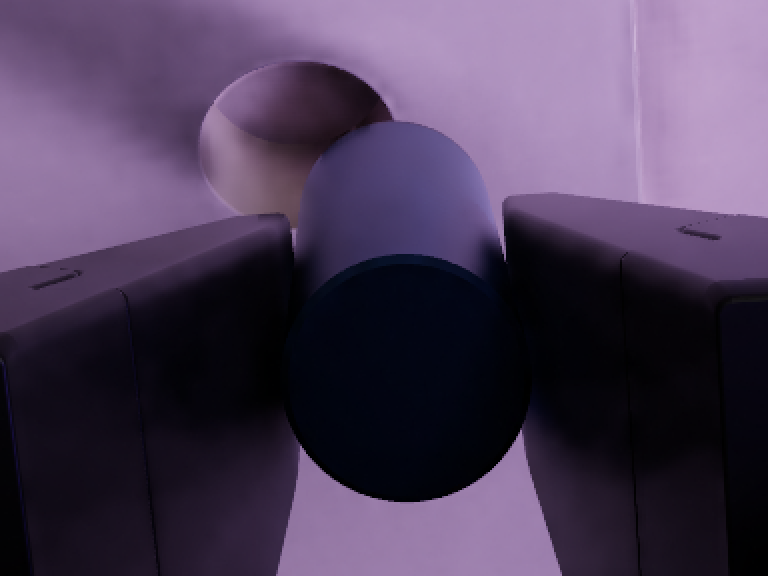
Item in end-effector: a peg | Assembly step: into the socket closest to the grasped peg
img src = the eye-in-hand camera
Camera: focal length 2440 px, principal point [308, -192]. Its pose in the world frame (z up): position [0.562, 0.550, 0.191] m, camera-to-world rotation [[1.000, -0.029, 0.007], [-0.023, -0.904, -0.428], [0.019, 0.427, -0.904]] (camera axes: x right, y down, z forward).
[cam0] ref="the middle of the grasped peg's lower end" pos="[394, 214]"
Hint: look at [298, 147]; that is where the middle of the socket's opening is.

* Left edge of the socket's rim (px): [199, 152]
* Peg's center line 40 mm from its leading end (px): [403, 340]
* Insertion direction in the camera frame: [-0.02, -0.43, 0.90]
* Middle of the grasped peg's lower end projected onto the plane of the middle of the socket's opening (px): [387, 137]
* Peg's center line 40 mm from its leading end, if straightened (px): [424, 552]
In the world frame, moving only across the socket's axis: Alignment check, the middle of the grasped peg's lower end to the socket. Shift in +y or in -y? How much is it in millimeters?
-y, 1 mm
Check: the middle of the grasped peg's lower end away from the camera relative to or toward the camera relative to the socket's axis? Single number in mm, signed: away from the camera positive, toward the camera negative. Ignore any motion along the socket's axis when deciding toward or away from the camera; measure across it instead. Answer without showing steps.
-1
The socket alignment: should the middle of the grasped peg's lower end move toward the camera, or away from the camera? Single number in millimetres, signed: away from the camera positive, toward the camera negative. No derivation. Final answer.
1
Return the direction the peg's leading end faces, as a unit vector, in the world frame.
[0.03, -0.39, -0.92]
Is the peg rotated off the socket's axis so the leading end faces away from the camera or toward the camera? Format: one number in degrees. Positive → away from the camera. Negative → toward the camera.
22.8
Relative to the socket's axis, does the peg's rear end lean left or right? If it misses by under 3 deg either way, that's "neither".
neither
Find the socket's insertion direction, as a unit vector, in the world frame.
[0.00, 0.00, -1.00]
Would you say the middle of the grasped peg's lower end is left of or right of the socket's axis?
Right
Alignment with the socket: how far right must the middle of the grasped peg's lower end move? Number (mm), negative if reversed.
-8
